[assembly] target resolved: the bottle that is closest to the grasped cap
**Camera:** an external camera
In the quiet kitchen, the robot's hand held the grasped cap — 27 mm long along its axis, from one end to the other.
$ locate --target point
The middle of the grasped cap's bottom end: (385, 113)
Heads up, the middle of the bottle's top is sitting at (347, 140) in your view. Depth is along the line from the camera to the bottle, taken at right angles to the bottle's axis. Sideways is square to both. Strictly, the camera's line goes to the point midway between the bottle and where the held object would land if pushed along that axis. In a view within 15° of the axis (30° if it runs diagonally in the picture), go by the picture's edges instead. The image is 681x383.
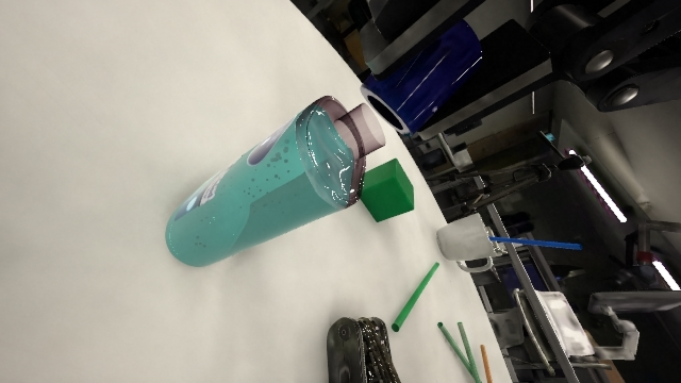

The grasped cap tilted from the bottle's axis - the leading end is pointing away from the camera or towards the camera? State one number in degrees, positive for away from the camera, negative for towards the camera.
-22

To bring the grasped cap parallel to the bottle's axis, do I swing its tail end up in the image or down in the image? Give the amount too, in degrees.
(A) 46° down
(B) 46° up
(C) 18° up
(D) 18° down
D

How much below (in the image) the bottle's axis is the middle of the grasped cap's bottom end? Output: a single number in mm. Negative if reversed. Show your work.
Leading end at (385, 113), bottle at (347, 140)
Gap along the axis ≈ 14.8 mm
Pushed straight on, it lands at (346, 135)
Its miss has a component of 4.2 px up in the image
Scale that way ≈ 2.98 px/mm
Offset = 4.2 / 2.98 = 1.4 mm
=> -1.4

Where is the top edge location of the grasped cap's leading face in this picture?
(359, 87)

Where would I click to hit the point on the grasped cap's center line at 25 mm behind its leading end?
(444, 47)

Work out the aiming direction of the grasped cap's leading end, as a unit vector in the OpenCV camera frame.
[-0.67, 0.72, 0.17]

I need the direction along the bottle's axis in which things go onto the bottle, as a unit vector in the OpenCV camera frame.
[-0.80, 0.37, 0.47]

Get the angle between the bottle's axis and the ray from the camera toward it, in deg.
69°

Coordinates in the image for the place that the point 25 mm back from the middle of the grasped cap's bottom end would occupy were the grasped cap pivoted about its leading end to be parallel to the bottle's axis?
(469, 63)
